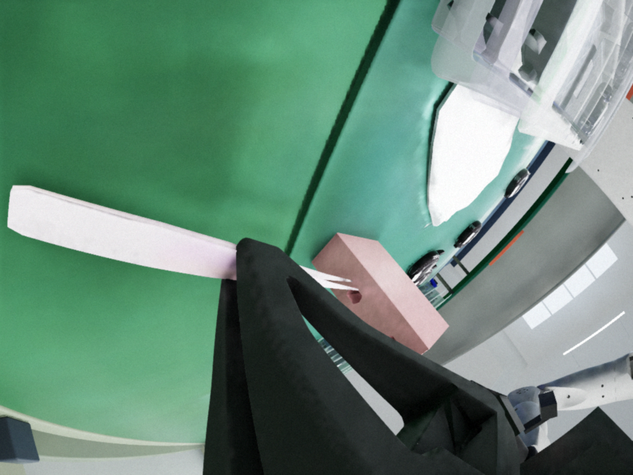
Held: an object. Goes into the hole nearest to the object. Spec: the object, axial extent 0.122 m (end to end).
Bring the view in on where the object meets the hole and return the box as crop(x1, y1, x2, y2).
crop(290, 230, 390, 330)
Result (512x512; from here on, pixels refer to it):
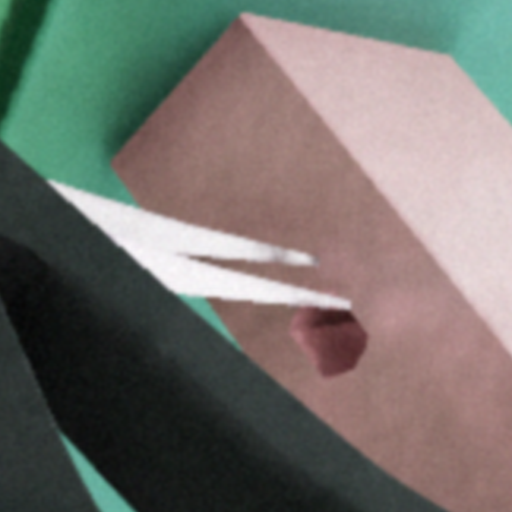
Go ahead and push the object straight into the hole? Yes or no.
No. Tilt the object's back end 7° down in the image, pivoting on its leading end. Move the object 4 mm down in the image and 1 mm away from the camera. Then guide it straight in.
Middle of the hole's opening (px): (328, 334)
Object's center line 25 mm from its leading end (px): (166, 255)
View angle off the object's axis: 29°
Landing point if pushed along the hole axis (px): (336, 282)
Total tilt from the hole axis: 7°
